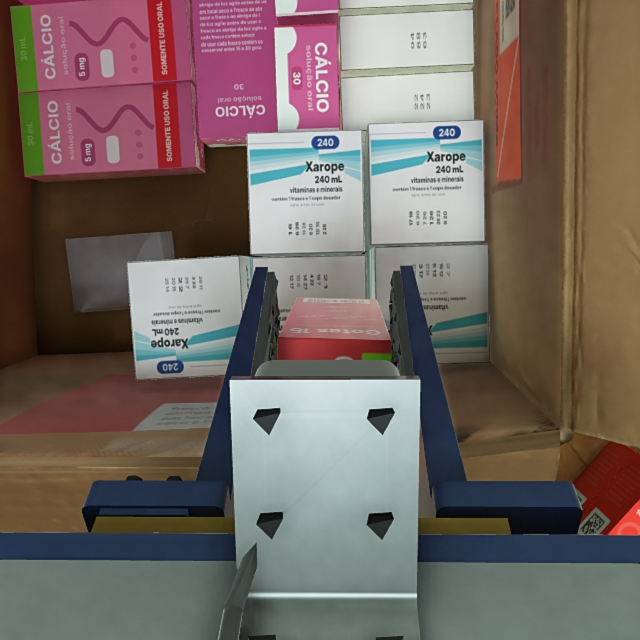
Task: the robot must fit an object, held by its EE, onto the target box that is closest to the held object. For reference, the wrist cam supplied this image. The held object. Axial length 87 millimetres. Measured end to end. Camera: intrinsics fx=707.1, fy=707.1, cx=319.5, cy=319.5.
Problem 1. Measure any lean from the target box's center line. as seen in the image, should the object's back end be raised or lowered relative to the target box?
it should be raised.

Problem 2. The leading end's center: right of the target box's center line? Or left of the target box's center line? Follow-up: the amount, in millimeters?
14.2 mm right

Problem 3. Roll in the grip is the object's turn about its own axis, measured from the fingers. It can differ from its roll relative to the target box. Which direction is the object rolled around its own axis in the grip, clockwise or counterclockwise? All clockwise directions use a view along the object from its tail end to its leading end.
Clockwise

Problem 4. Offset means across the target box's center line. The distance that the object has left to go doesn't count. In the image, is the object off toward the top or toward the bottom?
Bottom

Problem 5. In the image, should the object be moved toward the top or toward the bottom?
Top

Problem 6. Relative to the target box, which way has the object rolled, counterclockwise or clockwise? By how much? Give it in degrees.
3 degrees clockwise

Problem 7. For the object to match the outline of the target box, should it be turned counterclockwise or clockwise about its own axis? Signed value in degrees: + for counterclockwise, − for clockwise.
3

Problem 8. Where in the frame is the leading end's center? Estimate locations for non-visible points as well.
(335,345)

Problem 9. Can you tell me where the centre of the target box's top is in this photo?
(310,316)

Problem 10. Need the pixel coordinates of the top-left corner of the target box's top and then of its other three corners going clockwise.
(251,257), (366,254), (368,374), (254,376)

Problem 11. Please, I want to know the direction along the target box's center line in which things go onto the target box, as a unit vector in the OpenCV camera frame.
[0.03, -0.07, 1.00]

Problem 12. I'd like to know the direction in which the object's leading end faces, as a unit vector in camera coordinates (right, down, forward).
[0.03, -0.17, 0.99]

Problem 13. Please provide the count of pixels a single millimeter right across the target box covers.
1.9

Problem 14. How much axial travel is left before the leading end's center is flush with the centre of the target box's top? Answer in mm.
Unclear when looking along the axis: probably 69 to 108 mm. A look from the side would settle it.

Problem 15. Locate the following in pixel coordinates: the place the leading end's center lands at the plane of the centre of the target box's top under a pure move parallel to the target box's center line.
(336,327)

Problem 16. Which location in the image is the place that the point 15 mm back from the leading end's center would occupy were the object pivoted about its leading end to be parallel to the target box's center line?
(335,349)
